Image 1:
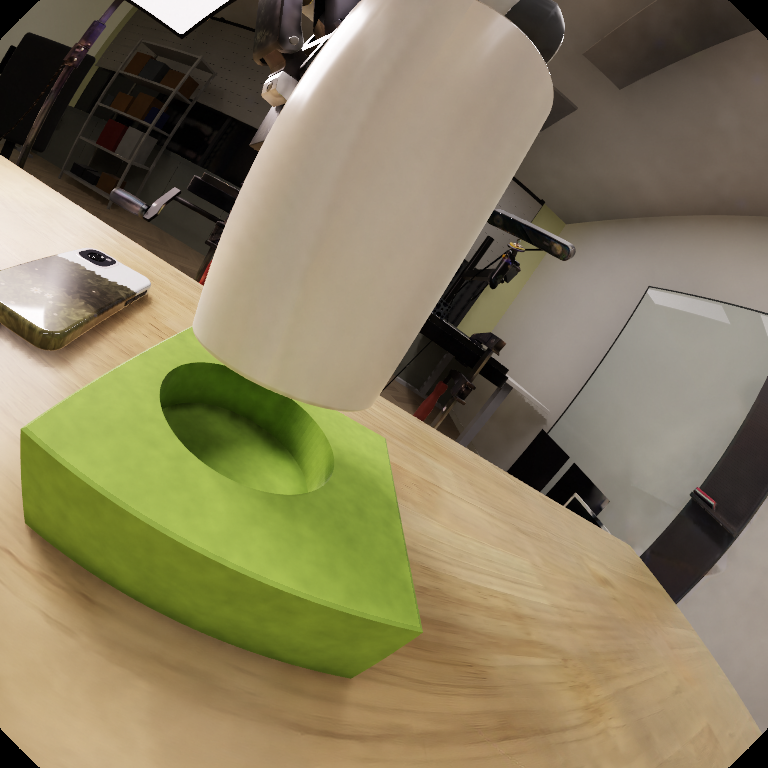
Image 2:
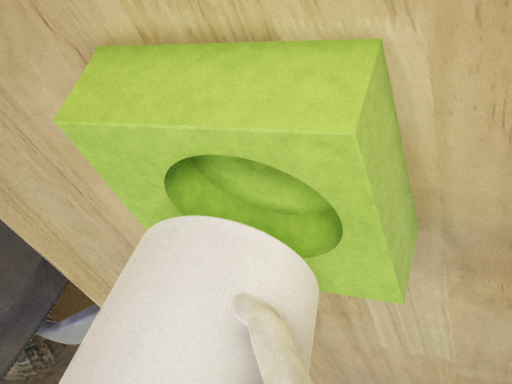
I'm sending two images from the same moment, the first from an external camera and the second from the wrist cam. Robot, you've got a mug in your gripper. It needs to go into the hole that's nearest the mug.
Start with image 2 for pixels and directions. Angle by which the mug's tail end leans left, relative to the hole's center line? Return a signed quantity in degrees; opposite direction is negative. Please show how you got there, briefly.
Leading end at (229, 271)
30 mm back along its center line: (204, 344)
If it were straight, that would be at (201, 347)
The difference has a component of 1.4 px right
At about 2.9 px/mm, that's 1.4 / 2.9 = 0.5 mm
Its tail end leans asin(0.5 / 30) = 1° that way, so its leading end points left
Answer: -1
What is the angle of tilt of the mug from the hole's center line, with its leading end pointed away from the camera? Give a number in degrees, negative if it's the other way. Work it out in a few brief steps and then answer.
If it were straight, the mug would be seen about 68° from end-on
It's seen about 60° from end-on
Its tail end leans 68 - 60 = 8° towards the camera, so its leading end points away from the camera
Answer: +8
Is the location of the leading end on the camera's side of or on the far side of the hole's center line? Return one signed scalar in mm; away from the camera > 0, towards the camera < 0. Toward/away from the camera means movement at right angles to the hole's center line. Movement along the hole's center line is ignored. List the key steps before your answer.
Image 2: leading end at (229, 271), hole at (251, 211)
Image 1: leading end at (284, 361), hole at (251, 419)
Let g be the gap along the axis, d the offset away from image 2's camera, and s the offset to the right in image 2
s ≈ -0.3 mm
In image 2 it looks 23.6 mm out along the axis: 0.89 g + 0.46 d = 23.6
In image 1 it looks -0.2 mm across the axis (right is positive): 0.88 d + 0.48 s = -0.2
Solving: g = 26.5 mm, d = -0.1 mm
Answer: -0.1
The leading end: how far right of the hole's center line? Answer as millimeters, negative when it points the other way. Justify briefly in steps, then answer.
Leading end at (229, 271), hole at (251, 211)
Gap along the axis ≈ 26.7 mm
Pushed straight in, it lands at (250, 211)
Its miss has a component of 0.7 px left
Scale that way ≈ 2.54 px/mm
Offset = 0.7 / 2.54 = 0.3 mm
Answer: -0.3
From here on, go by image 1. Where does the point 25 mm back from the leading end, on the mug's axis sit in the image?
(314, 295)
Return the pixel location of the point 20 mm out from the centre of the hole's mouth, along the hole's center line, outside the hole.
(275, 376)
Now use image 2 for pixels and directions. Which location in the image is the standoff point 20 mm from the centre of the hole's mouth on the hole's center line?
(235, 256)
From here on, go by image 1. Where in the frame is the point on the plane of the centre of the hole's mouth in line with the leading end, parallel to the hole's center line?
(251, 419)
